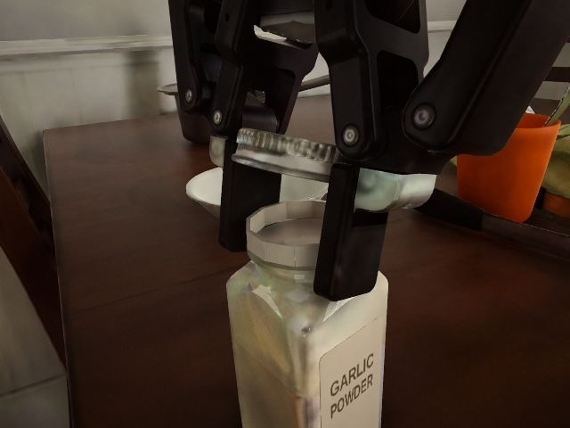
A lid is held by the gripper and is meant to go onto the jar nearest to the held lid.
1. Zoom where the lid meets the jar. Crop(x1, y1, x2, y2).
crop(180, 80, 430, 330)
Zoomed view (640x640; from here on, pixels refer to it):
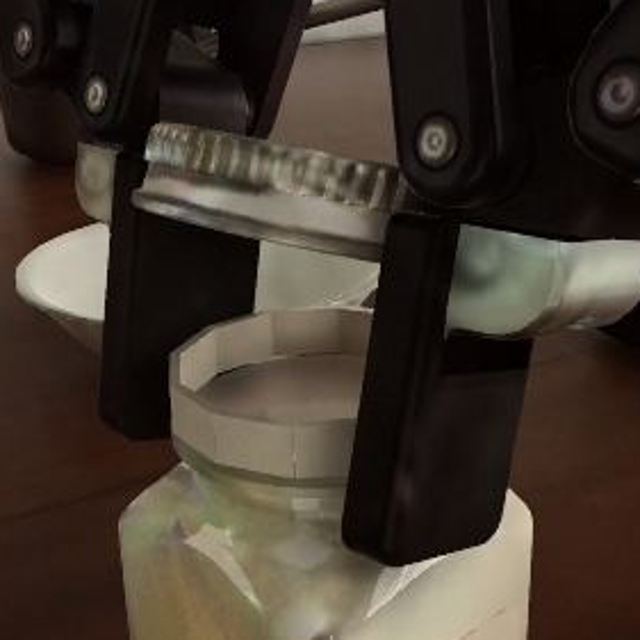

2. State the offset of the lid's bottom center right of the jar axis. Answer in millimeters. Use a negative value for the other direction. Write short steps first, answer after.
Bottom at (313, 239), jar at (318, 358)
Gap along the axis ≈ 15.5 mm
Pushed straight on, it lands at (317, 357)
Its miss has a component of 1.2 px left
Scale that way ≈ 7.95 px/mm
Offset = 1.2 / 7.95 = 0.2 mm
Final answer: -0.2

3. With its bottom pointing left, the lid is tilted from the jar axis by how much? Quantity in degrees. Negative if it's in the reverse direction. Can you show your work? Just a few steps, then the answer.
Bottom at (313, 239)
10 mm back along its center line: (330, 156)
If it were straight, that would be at (310, 157)
The difference has a component of 19.4 px right
At about 8.46 px/mm, that's 19.4 / 8.46 = 2.3 mm
Its top leans asin(2.3 / 10) = 13° that way, so its bottom points left
Final answer: 13

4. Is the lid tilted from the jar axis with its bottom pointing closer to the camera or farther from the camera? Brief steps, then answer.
If it were straight, the lid would be seen about 73° from end-on
It's seen about 86° from end-on
Its top leans 86 - 73 = 13° farther from the camera, so its bottom points closer to the camera
Final answer: closer

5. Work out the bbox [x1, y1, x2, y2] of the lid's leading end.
[130, 202, 494, 280]

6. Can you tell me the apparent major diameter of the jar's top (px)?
303 px

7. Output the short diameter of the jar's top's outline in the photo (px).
120 px

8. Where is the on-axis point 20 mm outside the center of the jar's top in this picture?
(313, 203)

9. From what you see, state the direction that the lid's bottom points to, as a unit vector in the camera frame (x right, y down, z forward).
[-0.19, 0.97, 0.17]

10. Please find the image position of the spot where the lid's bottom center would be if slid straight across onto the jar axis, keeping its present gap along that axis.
(314, 239)
